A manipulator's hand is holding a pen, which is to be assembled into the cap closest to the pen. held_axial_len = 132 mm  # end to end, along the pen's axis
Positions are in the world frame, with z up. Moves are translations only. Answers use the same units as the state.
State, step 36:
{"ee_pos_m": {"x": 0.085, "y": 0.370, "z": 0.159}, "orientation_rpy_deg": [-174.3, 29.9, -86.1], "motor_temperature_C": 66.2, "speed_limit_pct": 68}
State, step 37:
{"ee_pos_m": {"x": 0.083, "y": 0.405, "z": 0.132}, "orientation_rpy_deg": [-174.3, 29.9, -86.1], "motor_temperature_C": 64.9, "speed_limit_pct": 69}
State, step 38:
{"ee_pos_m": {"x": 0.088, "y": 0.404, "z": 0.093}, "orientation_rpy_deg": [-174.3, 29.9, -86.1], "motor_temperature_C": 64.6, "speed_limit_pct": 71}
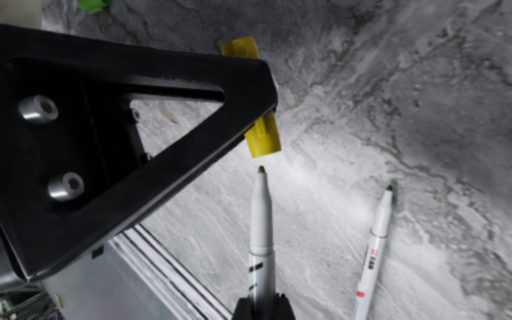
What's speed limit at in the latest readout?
71%
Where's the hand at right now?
{"x": 0.088, "y": 0.404, "z": 0.093}
